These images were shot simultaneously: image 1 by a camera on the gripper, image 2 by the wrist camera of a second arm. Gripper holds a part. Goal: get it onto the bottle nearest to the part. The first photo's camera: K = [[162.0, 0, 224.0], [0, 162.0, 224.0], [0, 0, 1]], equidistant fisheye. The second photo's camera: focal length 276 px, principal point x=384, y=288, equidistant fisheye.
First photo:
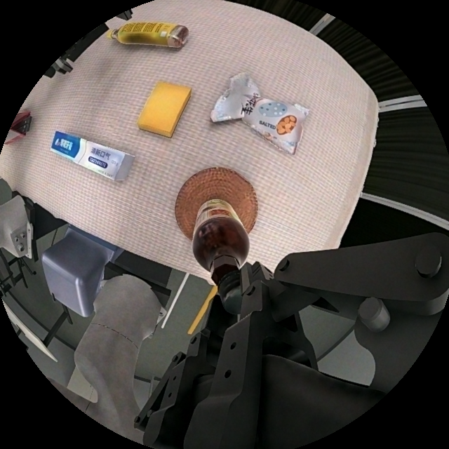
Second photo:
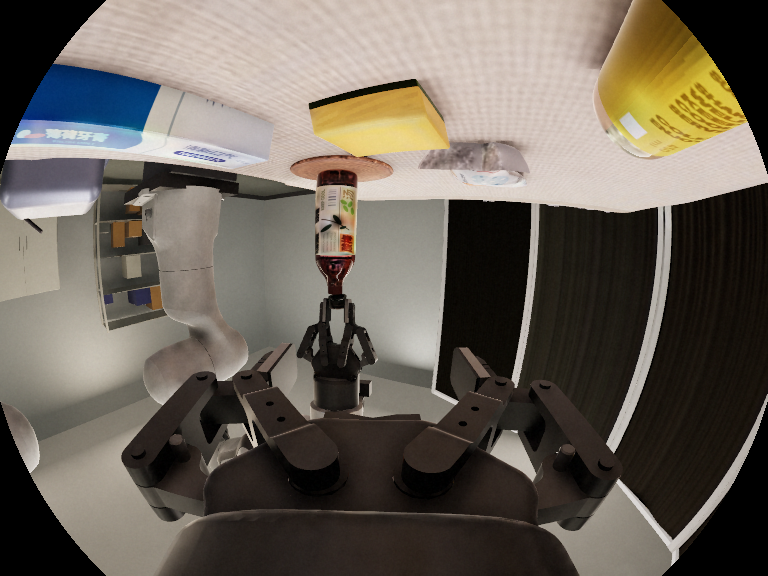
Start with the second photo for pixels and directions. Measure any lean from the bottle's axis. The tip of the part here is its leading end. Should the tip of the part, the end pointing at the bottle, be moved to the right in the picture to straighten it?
Yes
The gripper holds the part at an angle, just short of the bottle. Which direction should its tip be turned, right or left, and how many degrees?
Right, 5.0 degrees
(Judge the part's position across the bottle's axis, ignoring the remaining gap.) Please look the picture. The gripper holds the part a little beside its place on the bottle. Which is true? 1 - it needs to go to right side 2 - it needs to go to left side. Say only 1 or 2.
2
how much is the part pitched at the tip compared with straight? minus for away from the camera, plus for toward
+6.5°
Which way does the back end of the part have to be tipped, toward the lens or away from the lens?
Toward the lens
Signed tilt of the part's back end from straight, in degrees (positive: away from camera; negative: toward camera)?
+6.5°
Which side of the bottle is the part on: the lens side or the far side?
the far side
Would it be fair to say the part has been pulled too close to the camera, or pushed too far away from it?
pushed
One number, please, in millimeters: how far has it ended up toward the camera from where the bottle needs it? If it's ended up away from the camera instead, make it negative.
-7 mm
